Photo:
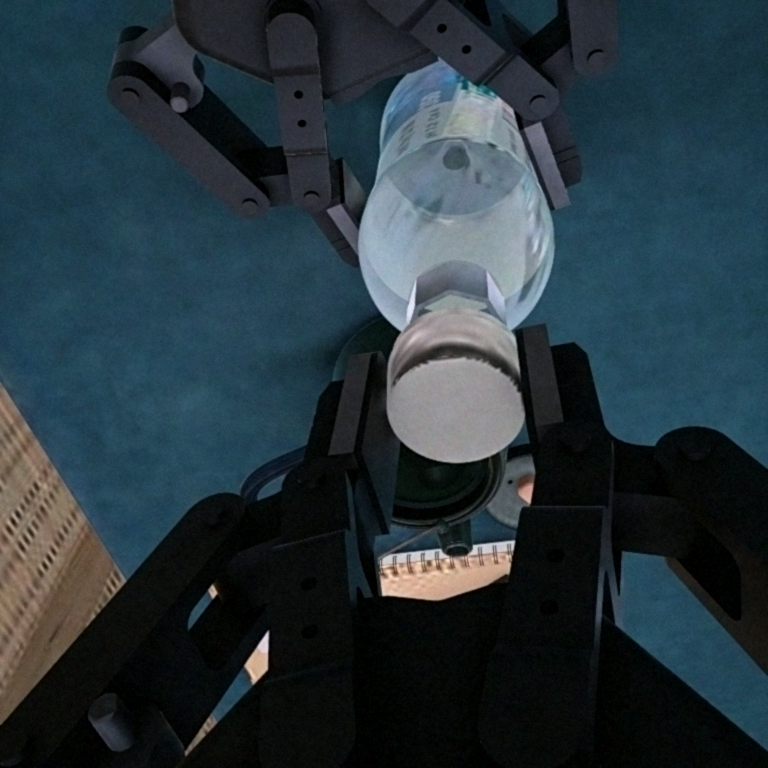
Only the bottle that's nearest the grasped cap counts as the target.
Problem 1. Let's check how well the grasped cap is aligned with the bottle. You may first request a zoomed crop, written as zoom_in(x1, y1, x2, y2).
zoom_in(300, 170, 590, 460)
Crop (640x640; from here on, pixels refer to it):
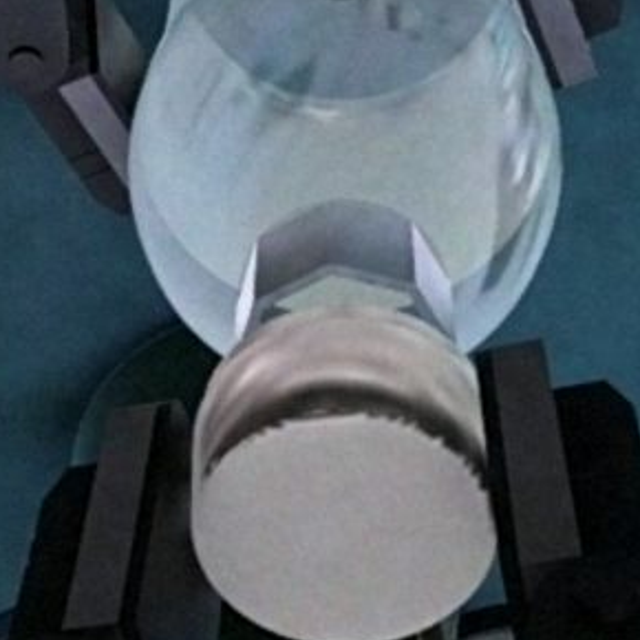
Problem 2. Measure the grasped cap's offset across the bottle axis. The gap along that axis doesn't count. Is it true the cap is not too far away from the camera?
Yes
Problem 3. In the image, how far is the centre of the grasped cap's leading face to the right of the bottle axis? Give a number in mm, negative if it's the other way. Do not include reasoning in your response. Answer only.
0.1
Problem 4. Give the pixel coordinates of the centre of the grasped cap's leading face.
(344, 423)
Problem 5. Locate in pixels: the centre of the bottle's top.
(343, 362)
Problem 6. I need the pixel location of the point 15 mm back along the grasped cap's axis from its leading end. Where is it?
(344, 511)
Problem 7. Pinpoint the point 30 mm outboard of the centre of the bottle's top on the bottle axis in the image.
(343, 521)
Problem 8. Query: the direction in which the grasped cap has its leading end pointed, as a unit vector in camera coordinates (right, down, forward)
[0.06, -0.59, 0.80]
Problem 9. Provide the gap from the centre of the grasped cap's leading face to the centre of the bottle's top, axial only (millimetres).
18.1 mm
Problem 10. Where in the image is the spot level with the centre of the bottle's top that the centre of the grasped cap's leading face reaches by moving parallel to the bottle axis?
(344, 333)
